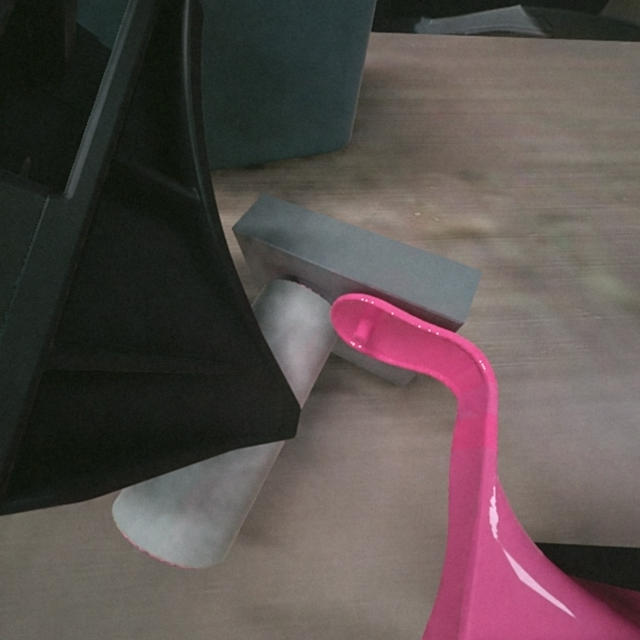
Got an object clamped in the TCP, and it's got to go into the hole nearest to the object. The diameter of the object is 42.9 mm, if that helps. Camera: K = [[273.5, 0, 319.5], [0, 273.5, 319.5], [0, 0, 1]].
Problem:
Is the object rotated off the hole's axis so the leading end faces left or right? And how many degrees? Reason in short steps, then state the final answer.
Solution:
Leading end at x=304, y=306
50 mm back along its center line: x=248, y=399
If it were straight, that would be at x=245, y=397
The difference has a component of 4.5 px right
At about 2.37 px/mm, that's 4.5 / 2.37 = 1.9 mm
Its rear end leans asin(1.9 / 50) = 2° that way, so its leading end points left
Final answer: Left, 2°

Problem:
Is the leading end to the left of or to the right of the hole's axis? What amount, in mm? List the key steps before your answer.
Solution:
Leading end at x=304, y=306, hole at x=309, y=306
Gap along the axis ≈ 1.4 mm
Pushed straight in, it lands at x=305, y=304
Its miss has a component of 3.8 px left
Scale that way ≈ 2.02 px/mm
Offset = 3.8 / 2.02 = 1.9 mm
Final answer: Left, 1.9 mm
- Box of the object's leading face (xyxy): [266, 277, 344, 331]
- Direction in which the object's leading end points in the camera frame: [0.45, -0.81, 0.39]
